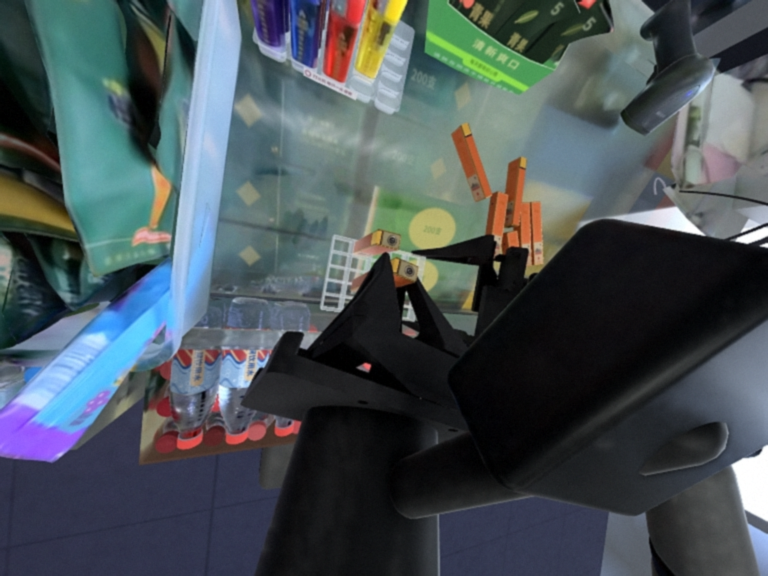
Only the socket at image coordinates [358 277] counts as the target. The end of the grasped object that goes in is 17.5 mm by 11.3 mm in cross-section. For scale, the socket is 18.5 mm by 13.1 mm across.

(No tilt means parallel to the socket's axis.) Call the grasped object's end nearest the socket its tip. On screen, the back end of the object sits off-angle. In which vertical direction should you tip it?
Down

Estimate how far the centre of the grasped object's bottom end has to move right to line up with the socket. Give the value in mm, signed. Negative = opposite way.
1.1

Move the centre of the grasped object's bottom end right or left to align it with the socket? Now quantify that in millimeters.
Right, 1.1 mm

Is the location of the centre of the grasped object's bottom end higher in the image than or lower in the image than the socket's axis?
Lower

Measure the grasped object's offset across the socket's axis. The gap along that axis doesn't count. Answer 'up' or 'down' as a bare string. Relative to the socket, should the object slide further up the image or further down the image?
up

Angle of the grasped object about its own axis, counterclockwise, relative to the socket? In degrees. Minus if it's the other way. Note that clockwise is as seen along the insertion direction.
-9

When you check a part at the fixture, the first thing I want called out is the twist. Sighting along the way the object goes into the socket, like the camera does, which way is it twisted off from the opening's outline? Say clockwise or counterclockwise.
clockwise

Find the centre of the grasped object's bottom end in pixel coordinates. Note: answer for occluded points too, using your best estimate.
(360, 287)

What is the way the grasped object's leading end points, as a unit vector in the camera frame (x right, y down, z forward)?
[-0.44, 0.14, 0.89]

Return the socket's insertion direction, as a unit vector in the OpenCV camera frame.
[-0.34, -0.06, 0.94]

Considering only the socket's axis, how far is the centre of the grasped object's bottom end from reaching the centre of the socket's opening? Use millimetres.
Unclear when looking along the axis: probably 4 to 28 mm. A side view would help.

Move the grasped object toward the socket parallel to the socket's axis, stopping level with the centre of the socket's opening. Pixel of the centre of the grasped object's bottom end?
(357, 287)

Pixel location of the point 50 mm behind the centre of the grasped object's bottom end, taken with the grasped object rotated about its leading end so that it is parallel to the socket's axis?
(376, 292)
